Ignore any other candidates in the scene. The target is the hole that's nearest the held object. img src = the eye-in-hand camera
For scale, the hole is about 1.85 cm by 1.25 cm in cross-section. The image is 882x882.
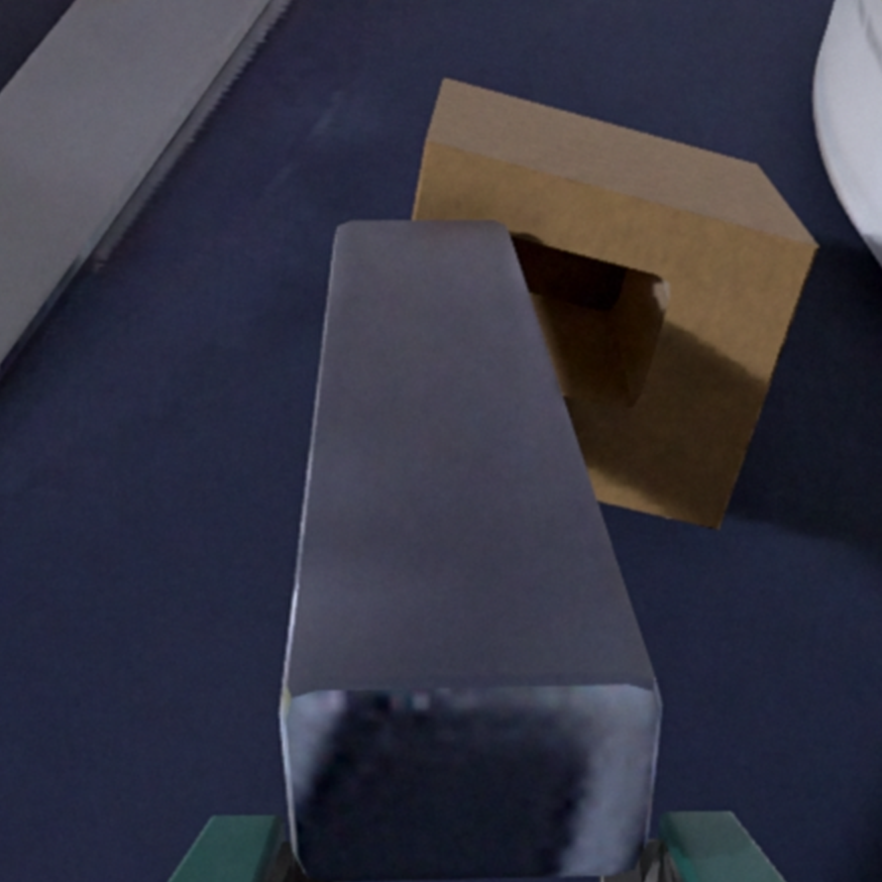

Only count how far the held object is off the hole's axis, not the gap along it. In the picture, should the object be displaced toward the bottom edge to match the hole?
Yes

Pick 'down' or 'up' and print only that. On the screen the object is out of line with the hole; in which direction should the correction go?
down

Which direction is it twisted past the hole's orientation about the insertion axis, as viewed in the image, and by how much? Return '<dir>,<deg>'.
counterclockwise,13

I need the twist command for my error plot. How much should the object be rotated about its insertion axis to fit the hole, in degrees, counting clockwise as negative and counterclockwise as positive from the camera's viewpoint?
-13°

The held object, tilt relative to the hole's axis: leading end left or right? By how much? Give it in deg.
left, 4°

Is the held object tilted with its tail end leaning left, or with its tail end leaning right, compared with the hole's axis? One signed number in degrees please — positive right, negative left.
4

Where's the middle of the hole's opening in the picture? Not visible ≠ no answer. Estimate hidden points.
(564, 325)

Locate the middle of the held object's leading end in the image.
(422, 279)

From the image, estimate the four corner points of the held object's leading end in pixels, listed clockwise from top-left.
(333, 218), (509, 217), (507, 336), (339, 338)

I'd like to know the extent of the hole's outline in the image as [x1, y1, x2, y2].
[457, 229, 675, 413]

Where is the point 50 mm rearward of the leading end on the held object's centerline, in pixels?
(440, 463)

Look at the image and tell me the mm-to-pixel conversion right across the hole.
10.3

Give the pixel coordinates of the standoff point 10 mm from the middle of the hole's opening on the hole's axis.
(567, 354)

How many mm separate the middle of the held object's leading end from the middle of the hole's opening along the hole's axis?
Hard to tell when looking along the axis: about 0 to 6 mm. A side view would help.

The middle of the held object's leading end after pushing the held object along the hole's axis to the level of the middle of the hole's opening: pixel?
(424, 269)
